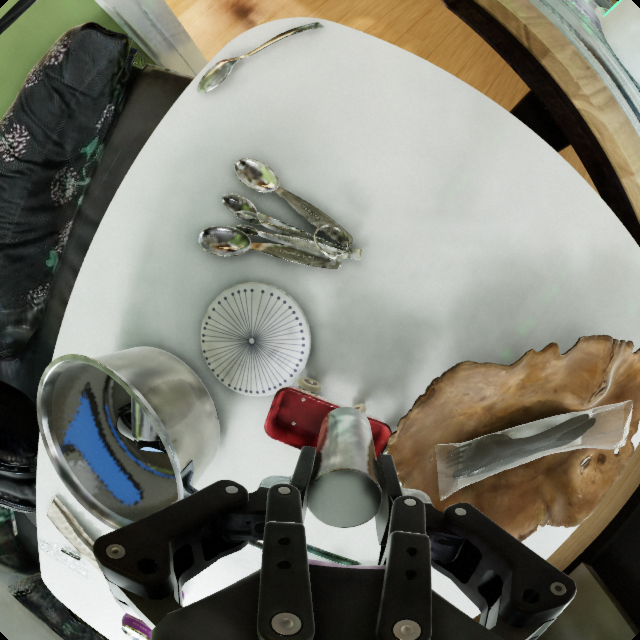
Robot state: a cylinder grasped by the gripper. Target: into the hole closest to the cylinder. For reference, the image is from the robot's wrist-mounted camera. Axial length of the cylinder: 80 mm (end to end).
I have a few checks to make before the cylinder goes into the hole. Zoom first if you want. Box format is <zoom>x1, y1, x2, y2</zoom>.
<zoom>220, 310, 530, 620</zoom>
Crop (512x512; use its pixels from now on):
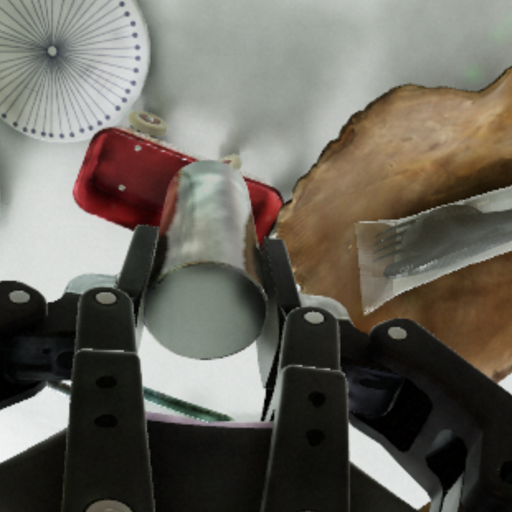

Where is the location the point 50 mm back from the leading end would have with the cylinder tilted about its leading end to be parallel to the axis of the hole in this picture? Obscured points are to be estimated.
(206, 265)

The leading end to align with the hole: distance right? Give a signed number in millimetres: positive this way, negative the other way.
-13

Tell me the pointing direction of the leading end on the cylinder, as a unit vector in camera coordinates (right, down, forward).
[0.08, -0.04, 1.00]

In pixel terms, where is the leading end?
(207, 197)

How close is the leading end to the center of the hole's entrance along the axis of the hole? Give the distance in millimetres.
38 mm

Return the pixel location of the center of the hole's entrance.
(177, 202)

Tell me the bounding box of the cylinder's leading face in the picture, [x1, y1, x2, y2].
[166, 159, 248, 233]

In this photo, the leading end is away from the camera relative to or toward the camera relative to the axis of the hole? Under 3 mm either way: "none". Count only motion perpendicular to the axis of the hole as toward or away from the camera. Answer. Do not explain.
toward

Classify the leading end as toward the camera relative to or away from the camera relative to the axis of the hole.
toward

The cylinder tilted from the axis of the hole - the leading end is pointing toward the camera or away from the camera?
away

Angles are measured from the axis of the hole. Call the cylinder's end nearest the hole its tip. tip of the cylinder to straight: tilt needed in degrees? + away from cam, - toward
-3°

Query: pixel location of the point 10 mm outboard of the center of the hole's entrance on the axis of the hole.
(175, 212)

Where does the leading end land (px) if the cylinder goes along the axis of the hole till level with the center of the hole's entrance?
(208, 163)

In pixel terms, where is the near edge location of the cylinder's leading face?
(211, 159)
